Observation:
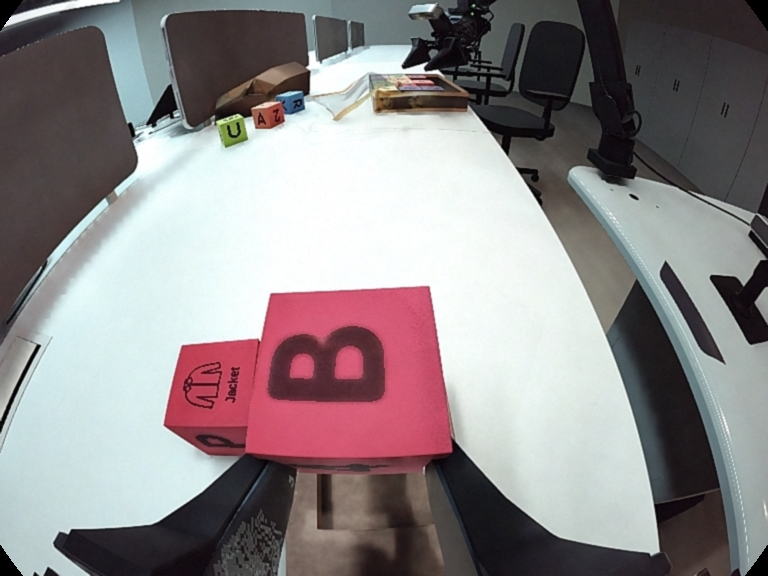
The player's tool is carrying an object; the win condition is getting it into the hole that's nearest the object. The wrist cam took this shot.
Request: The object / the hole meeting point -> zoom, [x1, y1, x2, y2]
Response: [270, 280, 550, 560]
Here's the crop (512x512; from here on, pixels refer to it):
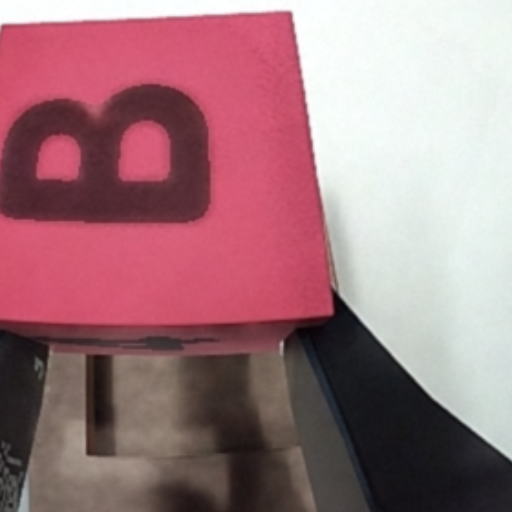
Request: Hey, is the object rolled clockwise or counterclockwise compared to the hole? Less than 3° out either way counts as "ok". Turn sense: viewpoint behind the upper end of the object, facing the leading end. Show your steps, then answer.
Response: Across its leading end, its midline runs from (57, 244) to (283, 238)
Matched to the hole, that would run from (57, 248) to (283, 235)
So it's rolled about 2° clockwise
=> ok
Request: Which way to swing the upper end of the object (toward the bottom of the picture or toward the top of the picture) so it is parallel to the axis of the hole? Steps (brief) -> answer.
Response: Leading end at (168, 244)
50 mm back along its center line: (137, 152)
If it were straight, that would be at (140, 121)
The difference has a component of 29.9 px toward the bottom of the picture
At about 5.73 px/mm, that's 29.9 / 5.73 = 5.2 mm
Its upper end leans asin(5.2 / 50) = 6° that way, so its leading end points toward the top of the picture
=> up
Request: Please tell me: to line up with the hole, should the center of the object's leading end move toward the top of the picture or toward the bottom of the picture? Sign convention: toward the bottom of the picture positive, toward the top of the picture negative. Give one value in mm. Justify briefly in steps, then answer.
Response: Leading end at (168, 244), hole at (189, 355)
Gap along the axis ≈ 37.4 mm
Pushed straight in, it lands at (180, 292)
Its miss has a component of 63.1 px toward the top of the picture
Scale that way ≈ 3.44 px/mm
Offset = 63.1 / 3.44 = 18.3 mm
=> +18.3
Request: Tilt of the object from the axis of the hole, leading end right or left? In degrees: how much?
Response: 0°
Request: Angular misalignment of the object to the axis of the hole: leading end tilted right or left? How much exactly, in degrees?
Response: 0°
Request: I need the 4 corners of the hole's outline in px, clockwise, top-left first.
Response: (87, 265), (282, 253), (307, 444), (85, 456)
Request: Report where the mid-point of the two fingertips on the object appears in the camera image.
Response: (159, 265)
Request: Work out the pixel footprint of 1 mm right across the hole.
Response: 3.8
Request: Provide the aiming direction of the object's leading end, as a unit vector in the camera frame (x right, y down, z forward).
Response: [0.03, 0.62, 0.79]
